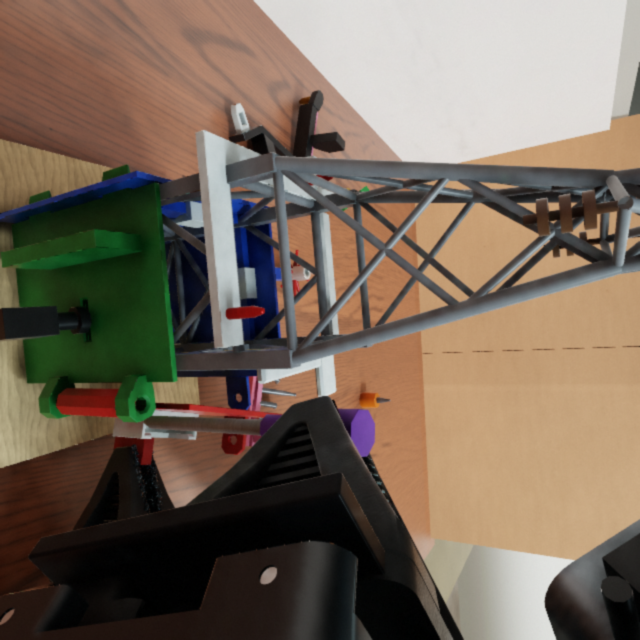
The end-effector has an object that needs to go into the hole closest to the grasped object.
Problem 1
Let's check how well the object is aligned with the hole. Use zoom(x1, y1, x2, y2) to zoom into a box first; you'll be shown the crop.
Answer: zoom(110, 370, 210, 470)
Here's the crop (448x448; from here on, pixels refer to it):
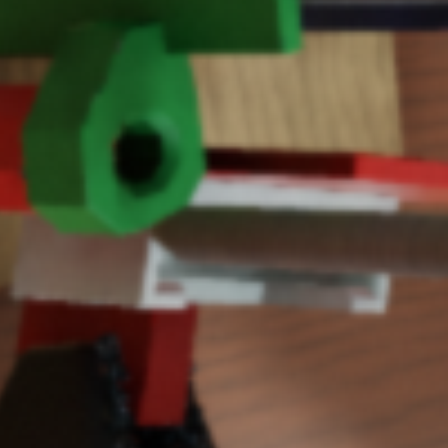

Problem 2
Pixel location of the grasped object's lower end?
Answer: (158, 231)

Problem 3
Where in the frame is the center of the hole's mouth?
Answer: (146, 153)

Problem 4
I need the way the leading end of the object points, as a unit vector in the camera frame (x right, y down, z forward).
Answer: [-0.80, 0.10, 0.59]

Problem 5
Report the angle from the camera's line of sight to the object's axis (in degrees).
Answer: 33

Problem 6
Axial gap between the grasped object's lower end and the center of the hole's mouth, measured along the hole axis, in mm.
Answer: 4.1 mm

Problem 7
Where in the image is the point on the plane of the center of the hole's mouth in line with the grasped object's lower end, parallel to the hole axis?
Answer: (132, 230)

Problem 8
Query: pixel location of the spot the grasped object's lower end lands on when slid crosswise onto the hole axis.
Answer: (173, 153)

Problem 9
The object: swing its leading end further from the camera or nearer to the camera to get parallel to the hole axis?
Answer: Nearer

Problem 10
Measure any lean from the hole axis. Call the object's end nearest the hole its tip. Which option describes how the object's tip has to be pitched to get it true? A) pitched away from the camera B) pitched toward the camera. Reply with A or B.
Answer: B

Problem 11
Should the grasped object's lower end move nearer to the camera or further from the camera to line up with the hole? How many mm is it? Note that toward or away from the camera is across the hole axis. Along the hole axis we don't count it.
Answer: 0.7 mm further

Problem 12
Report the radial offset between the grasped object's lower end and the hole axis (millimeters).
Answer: 8.2
